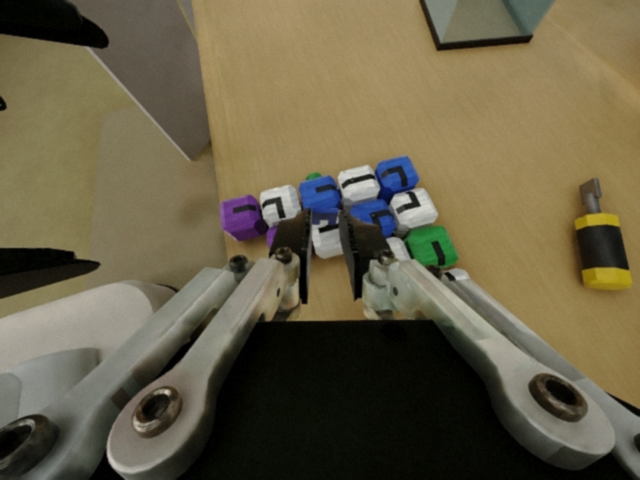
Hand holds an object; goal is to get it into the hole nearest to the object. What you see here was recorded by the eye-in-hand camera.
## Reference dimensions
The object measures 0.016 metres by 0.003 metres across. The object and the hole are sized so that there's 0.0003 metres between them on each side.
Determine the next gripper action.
Swing the object's tail end 4° to the left and 3° further from the camera, pivoting on its leading end. Twist it 14° anticlockwise, as seen from its tail end. Shift the object 5 mm to the right. Then slide it straight in.
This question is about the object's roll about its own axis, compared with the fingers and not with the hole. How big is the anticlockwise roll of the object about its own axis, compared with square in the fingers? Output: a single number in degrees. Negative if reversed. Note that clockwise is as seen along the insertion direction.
0
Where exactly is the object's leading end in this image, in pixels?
[323, 224]
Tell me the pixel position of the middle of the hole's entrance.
[330, 227]
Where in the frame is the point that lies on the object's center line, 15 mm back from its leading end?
[324, 215]
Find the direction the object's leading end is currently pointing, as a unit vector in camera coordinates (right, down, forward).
[-0.01, 0.30, 0.95]
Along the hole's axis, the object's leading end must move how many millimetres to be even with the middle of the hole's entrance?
5 mm
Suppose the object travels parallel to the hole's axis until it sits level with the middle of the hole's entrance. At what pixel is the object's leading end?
[324, 227]
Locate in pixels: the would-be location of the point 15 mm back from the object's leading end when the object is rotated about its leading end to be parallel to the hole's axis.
[322, 214]
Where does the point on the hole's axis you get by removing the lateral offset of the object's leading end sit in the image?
[330, 224]
